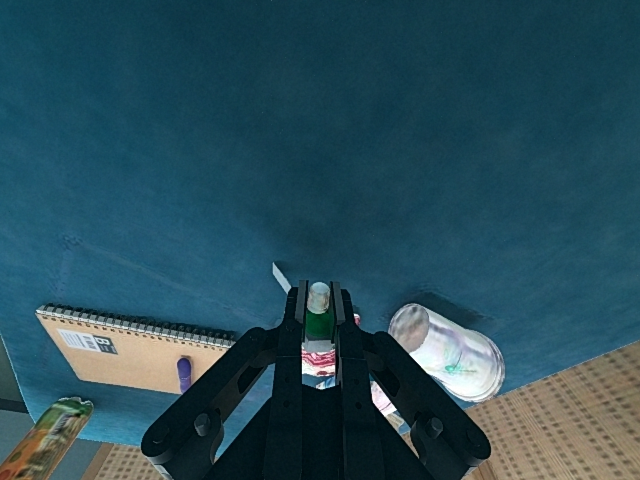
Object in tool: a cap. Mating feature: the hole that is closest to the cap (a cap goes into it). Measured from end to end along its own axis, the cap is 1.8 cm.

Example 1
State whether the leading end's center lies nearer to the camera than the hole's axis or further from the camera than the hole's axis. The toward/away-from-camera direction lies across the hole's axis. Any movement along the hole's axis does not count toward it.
Further
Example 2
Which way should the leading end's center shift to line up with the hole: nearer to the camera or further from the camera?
Nearer
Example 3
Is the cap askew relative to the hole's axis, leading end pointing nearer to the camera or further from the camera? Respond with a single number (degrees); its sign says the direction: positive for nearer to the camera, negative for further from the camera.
+5
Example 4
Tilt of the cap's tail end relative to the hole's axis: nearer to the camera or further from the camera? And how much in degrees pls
Further, 5°
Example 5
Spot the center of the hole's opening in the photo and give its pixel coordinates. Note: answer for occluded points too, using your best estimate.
[319, 321]
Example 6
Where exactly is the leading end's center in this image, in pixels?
[317, 305]
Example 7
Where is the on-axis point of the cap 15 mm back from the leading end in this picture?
[320, 290]
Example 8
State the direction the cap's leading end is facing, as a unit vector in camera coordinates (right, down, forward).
[-0.12, 0.86, 0.49]
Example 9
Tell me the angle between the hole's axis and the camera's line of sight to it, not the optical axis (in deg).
35°
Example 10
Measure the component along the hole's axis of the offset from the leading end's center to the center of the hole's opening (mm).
6.6 mm
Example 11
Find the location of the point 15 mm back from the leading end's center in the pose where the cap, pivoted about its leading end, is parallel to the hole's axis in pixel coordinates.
[319, 291]
